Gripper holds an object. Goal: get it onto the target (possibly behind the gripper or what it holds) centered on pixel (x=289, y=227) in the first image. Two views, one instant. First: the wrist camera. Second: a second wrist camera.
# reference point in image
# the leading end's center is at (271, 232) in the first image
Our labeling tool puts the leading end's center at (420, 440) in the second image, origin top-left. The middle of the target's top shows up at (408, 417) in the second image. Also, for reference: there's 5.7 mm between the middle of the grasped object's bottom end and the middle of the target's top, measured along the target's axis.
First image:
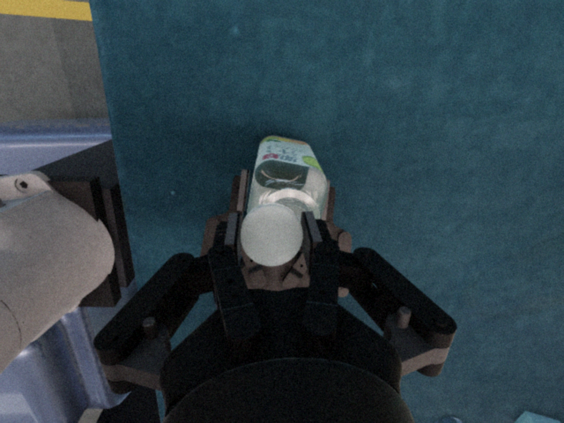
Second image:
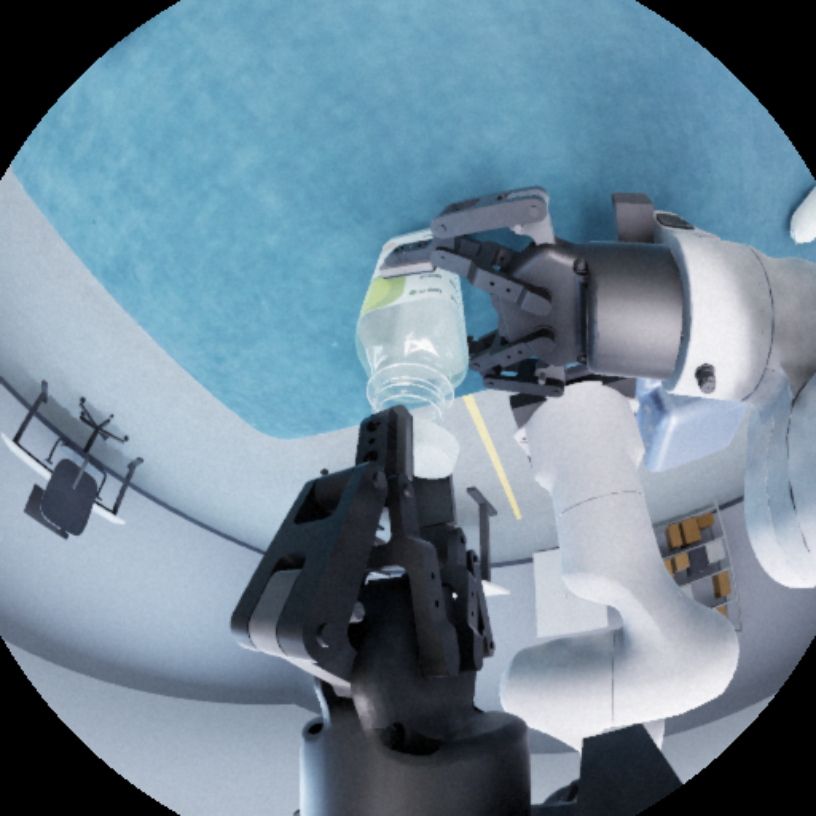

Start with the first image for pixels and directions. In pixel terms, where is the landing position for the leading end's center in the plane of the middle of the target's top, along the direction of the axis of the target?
(271, 228)
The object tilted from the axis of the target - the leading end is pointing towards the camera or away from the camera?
away
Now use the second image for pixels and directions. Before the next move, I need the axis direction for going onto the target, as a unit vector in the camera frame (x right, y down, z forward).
[0.07, -0.77, 0.63]
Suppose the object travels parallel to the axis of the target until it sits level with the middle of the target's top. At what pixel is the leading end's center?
(421, 430)
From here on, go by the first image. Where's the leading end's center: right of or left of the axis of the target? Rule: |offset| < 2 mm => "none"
left
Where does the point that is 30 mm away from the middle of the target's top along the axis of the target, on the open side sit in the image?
(291, 249)
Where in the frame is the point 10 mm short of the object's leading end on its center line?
(271, 235)
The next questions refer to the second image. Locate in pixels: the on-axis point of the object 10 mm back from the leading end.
(414, 457)
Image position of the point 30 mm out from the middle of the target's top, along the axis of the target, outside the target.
(403, 473)
